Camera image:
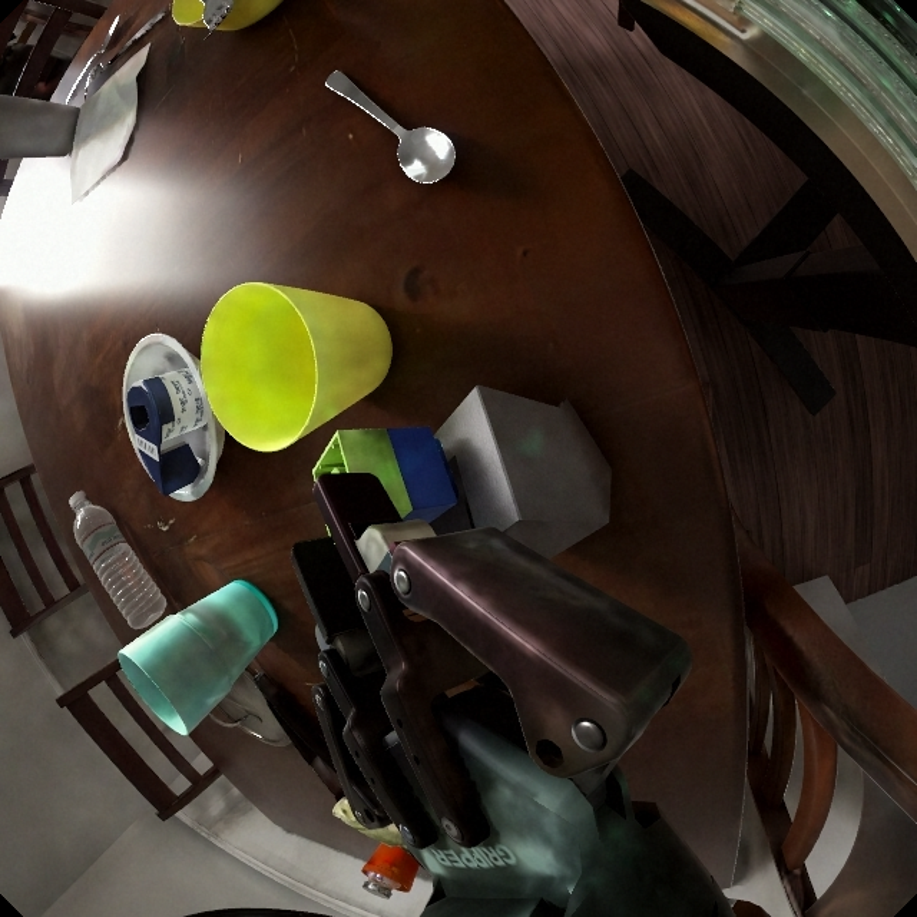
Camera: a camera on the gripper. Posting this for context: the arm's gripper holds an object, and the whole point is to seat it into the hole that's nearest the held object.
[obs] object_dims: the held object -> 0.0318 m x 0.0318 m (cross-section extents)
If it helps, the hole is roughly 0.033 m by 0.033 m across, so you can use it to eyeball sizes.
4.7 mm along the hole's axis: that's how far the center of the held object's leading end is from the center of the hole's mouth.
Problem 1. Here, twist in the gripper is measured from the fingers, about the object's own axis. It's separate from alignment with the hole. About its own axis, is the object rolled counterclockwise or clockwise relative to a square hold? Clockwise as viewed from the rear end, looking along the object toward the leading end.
Clockwise
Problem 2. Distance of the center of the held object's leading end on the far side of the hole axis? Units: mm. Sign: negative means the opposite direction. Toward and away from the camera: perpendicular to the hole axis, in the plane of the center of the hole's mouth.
2.1
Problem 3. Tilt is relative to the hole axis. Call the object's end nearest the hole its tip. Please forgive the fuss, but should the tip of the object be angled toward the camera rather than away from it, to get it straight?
Yes
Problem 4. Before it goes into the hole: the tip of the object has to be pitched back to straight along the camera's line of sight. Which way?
Toward the lens
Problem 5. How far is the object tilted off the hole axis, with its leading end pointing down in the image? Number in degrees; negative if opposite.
-10.8
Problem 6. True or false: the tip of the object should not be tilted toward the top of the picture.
True
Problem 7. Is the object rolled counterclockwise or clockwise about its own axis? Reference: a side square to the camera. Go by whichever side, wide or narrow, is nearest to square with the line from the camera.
Counterclockwise
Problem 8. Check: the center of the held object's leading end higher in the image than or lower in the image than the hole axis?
Higher
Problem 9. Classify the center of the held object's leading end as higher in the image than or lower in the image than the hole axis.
Higher
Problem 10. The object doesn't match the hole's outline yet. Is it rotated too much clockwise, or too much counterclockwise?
It's rotated too much clockwise.
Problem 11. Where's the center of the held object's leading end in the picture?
(432, 480)
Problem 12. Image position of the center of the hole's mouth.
(443, 510)
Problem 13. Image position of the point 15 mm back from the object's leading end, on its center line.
(401, 483)
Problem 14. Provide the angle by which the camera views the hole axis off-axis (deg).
57.2
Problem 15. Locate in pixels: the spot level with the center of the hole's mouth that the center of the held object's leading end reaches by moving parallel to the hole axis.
(442, 481)
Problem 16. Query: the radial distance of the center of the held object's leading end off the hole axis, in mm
12.1
